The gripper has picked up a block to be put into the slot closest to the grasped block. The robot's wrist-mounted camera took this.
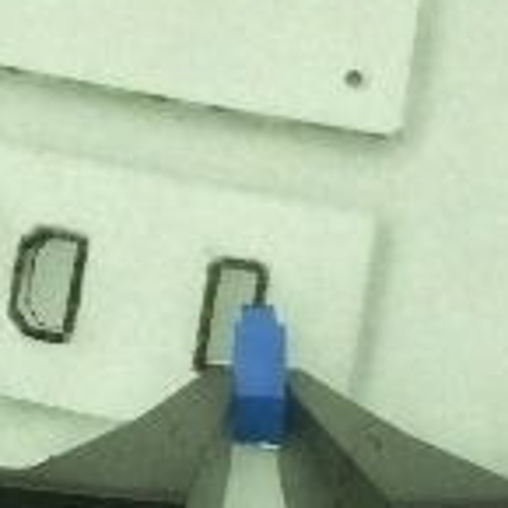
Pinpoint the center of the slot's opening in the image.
(231, 318)
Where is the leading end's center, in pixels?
(254, 347)
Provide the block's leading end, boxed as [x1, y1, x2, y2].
[234, 303, 275, 389]
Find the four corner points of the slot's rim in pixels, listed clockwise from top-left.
(220, 266), (258, 273), (242, 369), (203, 363)
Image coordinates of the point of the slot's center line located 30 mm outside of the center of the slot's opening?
(228, 329)
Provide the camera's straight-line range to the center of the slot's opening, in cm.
21.4 cm
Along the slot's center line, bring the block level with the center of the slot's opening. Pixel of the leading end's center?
(254, 345)
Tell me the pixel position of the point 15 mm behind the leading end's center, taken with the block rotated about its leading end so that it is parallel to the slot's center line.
(255, 354)
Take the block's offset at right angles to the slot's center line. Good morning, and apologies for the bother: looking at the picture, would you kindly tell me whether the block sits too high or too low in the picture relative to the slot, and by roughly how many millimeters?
Too low, by 5.3 mm
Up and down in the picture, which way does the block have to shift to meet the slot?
Up
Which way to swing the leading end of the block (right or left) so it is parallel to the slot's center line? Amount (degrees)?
Right, 1°
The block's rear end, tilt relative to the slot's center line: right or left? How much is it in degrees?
Right, 1°
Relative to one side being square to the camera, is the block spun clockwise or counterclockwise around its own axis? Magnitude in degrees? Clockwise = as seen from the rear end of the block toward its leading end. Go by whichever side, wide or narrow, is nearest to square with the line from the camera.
Clockwise, 7°
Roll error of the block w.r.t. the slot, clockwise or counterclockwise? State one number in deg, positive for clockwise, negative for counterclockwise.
-5
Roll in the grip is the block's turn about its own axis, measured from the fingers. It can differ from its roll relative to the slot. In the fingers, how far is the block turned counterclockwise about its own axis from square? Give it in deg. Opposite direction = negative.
0
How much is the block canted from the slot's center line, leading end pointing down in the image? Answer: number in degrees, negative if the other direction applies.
-23
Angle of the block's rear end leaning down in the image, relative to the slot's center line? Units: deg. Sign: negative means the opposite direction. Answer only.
23
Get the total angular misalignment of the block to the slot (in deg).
23°
